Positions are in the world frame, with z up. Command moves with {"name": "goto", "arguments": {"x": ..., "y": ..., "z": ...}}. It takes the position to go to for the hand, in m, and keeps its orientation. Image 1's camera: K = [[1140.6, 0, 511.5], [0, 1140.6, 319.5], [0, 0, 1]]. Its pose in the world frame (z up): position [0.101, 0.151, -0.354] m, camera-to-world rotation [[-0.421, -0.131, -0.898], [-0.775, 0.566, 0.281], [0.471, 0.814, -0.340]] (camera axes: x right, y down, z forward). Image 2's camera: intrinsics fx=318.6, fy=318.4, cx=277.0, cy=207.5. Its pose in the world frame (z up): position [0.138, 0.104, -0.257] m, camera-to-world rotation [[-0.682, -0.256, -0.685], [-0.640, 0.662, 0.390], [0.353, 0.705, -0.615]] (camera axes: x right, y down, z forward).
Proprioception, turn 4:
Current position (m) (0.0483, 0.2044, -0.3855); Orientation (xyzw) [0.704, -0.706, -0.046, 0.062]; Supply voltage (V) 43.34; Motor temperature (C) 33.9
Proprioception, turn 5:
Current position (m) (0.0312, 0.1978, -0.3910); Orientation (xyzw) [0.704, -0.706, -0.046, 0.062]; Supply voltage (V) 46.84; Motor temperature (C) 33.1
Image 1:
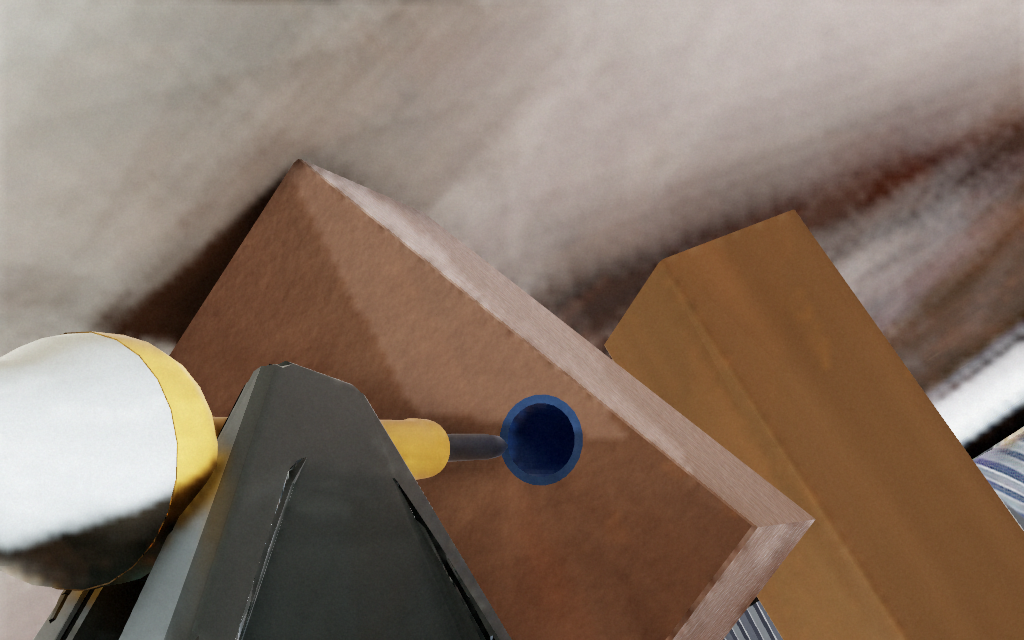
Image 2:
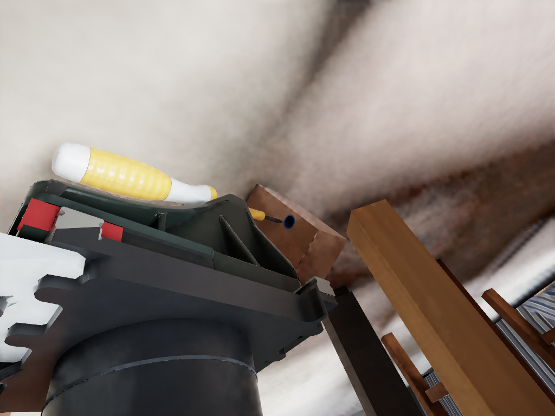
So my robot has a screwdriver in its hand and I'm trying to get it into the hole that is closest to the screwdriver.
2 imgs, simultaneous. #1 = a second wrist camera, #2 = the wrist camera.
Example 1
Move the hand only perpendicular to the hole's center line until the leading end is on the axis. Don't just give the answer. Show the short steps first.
Now at (0.0312, 0.1978, -0.3910)
Move by (0.0000, -0.0026, 0.0006)
x: 0.0312 + 0.0000 = 0.0312
y: 0.1978 - 0.0026 = 0.1952
z: -0.3910 + 0.0006 = -0.3904
Answer: {"name": "goto", "arguments": {"x": 0.0312, "y": 0.1952, "z": -0.3904}}

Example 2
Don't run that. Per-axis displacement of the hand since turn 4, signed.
(-0.0171, -0.0066, -0.0055)
